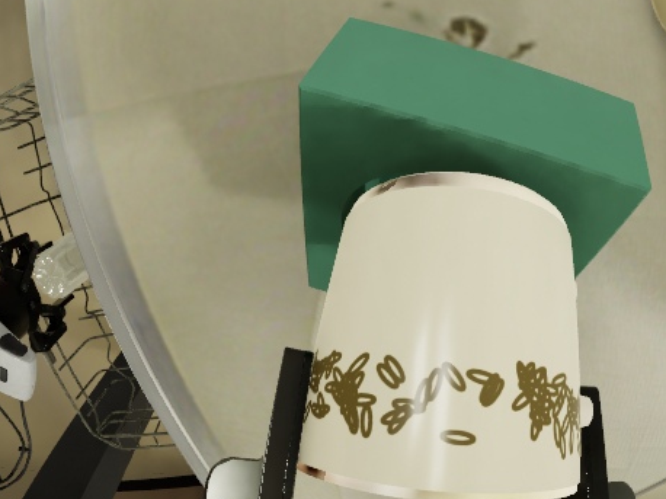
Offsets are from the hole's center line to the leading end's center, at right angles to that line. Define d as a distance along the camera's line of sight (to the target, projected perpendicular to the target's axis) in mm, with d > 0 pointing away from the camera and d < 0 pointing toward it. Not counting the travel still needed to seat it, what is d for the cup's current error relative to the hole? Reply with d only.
-20.4
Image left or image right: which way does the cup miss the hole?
Image right
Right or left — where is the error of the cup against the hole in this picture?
Right
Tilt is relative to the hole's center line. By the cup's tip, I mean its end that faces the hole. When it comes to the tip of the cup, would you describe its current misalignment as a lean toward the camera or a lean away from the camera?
Toward
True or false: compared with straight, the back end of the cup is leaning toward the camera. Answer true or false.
false
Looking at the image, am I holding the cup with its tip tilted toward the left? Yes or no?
Yes
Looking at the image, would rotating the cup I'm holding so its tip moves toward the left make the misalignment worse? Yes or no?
Yes
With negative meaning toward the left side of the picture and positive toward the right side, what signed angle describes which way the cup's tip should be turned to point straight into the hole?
+7°
